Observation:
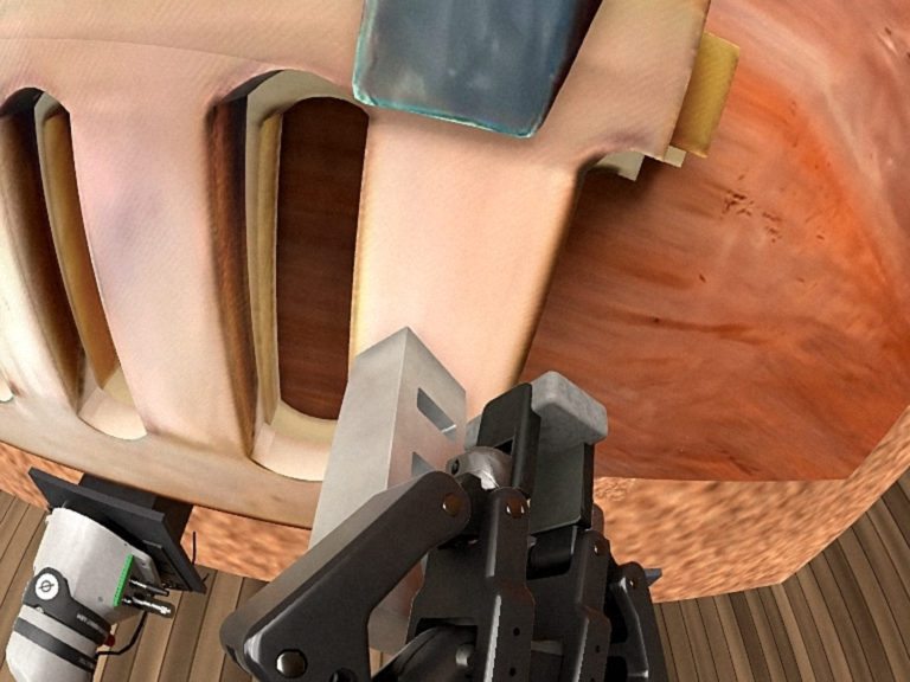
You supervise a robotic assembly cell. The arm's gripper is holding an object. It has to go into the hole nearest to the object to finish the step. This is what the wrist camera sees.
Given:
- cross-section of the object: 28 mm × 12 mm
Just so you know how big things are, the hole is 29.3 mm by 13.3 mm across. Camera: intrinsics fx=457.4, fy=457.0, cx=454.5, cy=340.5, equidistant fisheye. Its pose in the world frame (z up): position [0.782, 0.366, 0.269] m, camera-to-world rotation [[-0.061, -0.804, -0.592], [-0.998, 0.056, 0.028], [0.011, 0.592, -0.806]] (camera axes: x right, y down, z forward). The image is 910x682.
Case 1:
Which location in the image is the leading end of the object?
[491, 452]
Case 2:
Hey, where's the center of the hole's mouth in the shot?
[435, 483]
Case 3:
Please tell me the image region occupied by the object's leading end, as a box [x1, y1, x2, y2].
[459, 422, 519, 481]
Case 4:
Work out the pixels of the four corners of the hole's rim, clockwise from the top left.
[412, 449], [457, 488], [457, 515], [410, 478]
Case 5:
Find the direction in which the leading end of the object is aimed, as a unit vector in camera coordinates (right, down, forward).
[-0.61, 0.50, 0.61]
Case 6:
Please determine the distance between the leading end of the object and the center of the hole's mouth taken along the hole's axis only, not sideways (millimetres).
25.8
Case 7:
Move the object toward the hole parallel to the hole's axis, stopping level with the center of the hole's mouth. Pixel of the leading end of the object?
[432, 477]
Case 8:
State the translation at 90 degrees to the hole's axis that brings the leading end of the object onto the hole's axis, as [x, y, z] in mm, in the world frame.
[-1.6, -1.0, 1.8]
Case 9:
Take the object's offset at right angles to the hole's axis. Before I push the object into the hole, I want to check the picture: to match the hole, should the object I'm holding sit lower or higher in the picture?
lower
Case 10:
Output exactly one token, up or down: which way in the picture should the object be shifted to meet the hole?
down
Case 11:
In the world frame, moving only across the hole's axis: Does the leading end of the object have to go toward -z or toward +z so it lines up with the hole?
+z
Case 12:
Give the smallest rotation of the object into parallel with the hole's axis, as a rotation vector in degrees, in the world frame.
[10, 6, -17]
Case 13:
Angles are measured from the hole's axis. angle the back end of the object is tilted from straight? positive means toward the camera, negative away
+20°
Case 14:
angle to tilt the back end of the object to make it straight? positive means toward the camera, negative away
-20°
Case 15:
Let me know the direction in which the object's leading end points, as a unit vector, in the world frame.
[-0.73, 0.66, -0.20]
